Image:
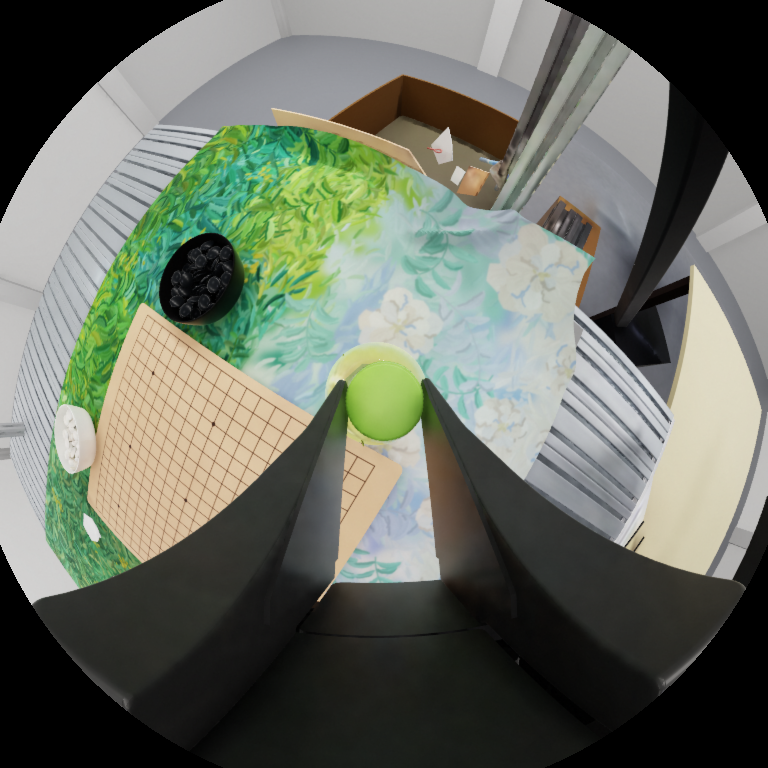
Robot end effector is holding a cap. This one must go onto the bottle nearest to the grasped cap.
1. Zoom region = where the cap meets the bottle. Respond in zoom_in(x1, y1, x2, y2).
zoom_in(310, 340, 450, 480)
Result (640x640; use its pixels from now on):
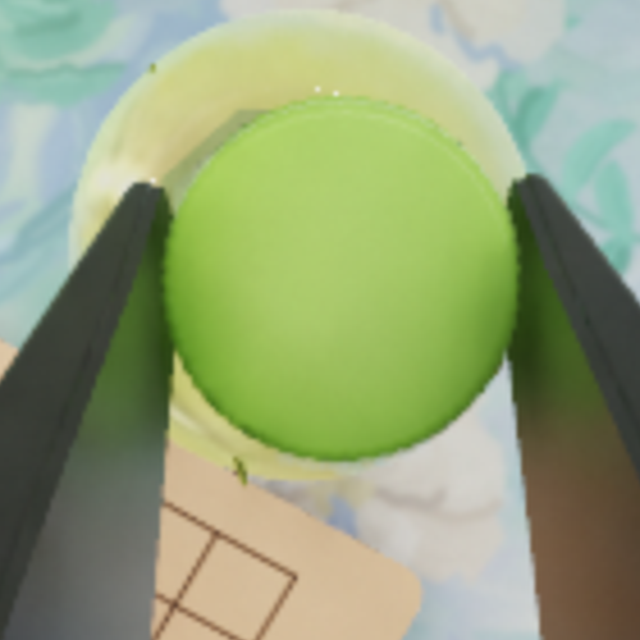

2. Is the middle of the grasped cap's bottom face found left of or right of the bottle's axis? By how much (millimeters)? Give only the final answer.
right, 5.4 mm

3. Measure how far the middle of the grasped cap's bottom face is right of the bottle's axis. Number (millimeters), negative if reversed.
+5.4

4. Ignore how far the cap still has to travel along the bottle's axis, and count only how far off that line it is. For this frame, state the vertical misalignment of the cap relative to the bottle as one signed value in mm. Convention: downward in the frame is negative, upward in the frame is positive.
-3.1 mm

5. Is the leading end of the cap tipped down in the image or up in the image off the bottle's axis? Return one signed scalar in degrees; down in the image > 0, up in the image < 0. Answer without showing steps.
-4.2

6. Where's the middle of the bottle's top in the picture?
[285, 237]

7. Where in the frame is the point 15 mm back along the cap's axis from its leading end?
[342, 283]

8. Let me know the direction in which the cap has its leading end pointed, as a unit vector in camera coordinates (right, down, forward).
[-0.01, -0.02, 1.00]

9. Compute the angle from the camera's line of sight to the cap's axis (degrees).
4.4°

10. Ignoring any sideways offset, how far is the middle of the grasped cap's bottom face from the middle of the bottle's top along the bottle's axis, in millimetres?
Can't tell exactly from nearly end-on: probably 0 to 5 mm. A look from the side would help.

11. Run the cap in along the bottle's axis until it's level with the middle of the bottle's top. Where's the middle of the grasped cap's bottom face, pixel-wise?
[340, 269]
